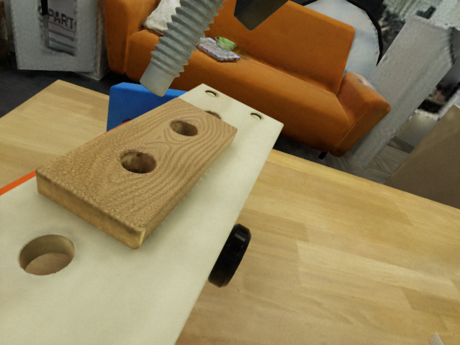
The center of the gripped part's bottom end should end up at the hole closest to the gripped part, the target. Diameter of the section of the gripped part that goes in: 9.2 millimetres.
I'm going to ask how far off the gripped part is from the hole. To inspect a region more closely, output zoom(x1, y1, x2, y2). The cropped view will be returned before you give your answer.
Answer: zoom(10, 0, 250, 240)
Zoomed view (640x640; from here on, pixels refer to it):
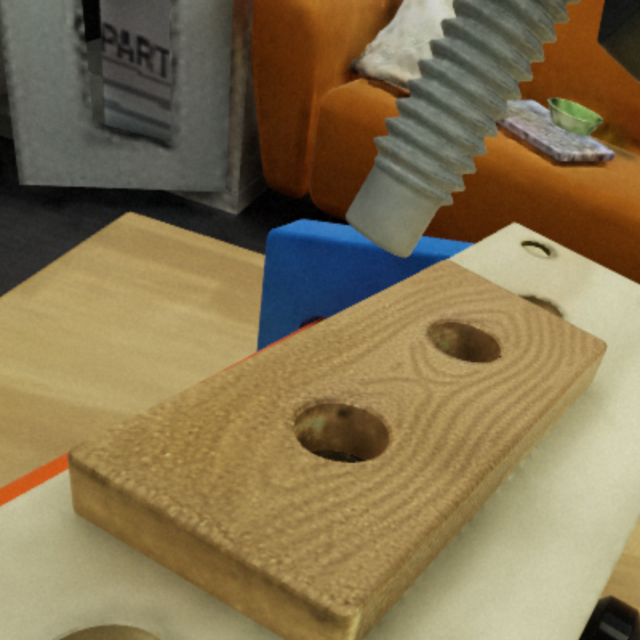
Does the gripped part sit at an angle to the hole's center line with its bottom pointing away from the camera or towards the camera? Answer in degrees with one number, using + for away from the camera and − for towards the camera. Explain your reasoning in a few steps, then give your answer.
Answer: If it were straight, the gripped part would be seen about 65° from end-on
It's seen about 82° from end-on
Its top leans 82 - 65 = 17° away from the camera, so its bottom points towards the camera
Answer: -17
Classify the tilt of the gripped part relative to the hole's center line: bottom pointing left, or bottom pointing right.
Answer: left
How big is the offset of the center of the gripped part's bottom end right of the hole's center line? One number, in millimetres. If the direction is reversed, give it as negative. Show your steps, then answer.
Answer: Bottom at (375, 239), hole at (342, 429)
Gap along the axis ≈ 29.6 mm
Pushed straight in, it lands at (341, 427)
Its miss has a component of 2.1 px left
Scale that way ≈ 7.37 px/mm
Offset = 2.1 / 7.37 = 0.3 mm
Answer: -0.3
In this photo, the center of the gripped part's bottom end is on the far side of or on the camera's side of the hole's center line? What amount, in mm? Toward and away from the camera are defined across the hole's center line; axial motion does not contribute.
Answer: 0.4 mm to the far side
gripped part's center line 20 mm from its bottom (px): (465, 89)
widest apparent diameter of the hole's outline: 97 px
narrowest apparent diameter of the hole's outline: 58 px
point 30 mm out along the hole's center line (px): (378, 238)
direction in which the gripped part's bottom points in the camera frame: [-0.57, 0.79, 0.22]
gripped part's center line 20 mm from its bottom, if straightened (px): (408, 64)
